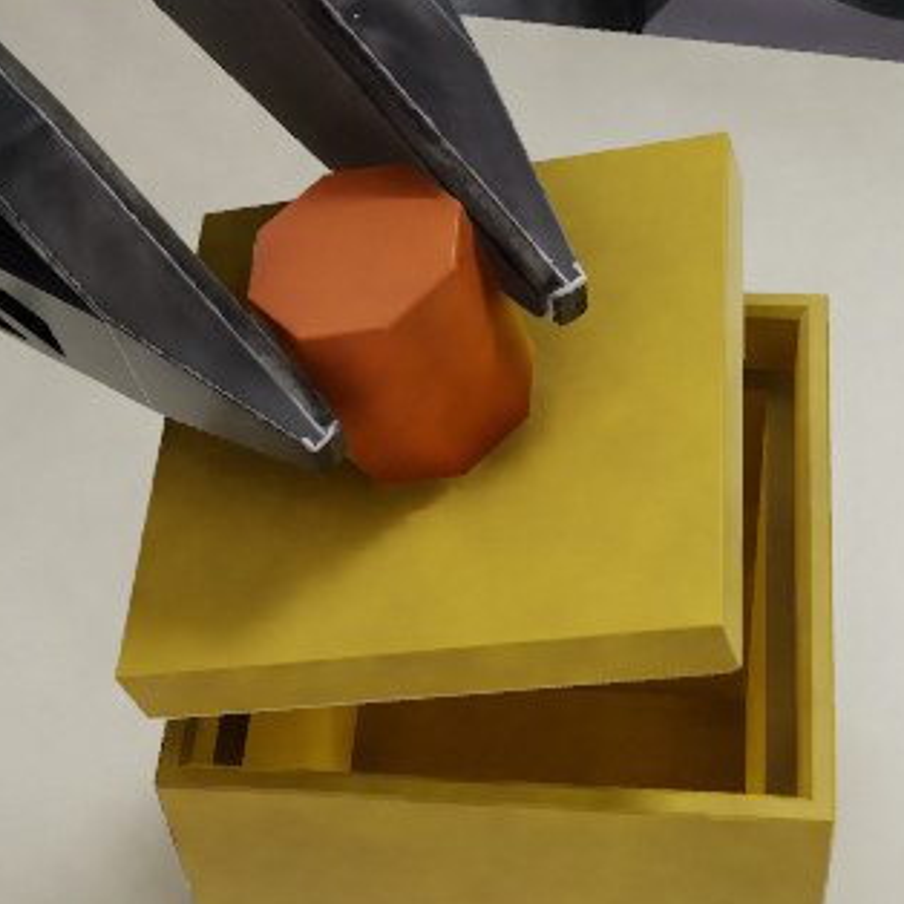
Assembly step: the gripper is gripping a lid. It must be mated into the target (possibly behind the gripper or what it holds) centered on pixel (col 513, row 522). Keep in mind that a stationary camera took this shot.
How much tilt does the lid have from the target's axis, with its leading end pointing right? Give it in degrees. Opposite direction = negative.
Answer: 14

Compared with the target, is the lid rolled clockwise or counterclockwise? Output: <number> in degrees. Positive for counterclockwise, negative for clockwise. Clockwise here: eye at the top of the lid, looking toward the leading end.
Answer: 0

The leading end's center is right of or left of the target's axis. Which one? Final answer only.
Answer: Left

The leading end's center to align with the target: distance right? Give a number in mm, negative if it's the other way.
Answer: 3.5
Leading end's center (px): (463,452)
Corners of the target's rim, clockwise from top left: (269,294), (804,309), (808,797), (182,763)
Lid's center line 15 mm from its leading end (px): (402,339)
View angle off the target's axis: 35°
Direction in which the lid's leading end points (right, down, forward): [0.33, 0.60, 0.73]
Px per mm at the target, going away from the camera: 9.9
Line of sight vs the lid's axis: 40°
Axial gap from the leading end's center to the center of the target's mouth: 10.3 mm
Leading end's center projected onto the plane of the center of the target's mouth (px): (470,527)
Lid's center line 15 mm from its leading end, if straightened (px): (450,332)
